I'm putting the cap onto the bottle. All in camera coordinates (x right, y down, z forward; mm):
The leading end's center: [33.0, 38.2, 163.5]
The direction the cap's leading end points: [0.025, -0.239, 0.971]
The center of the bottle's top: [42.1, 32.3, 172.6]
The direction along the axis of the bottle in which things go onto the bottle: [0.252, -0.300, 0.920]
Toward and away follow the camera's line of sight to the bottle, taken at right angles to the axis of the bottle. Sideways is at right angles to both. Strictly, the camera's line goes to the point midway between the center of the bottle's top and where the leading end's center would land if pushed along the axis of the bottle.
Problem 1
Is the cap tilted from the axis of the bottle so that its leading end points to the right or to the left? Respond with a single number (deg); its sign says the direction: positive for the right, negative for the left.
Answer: -13
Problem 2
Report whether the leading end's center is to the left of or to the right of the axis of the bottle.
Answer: Left
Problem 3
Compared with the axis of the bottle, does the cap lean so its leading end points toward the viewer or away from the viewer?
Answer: Away
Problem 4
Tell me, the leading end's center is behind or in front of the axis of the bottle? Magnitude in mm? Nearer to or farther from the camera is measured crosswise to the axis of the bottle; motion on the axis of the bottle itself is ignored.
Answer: Behind, 2.9 mm
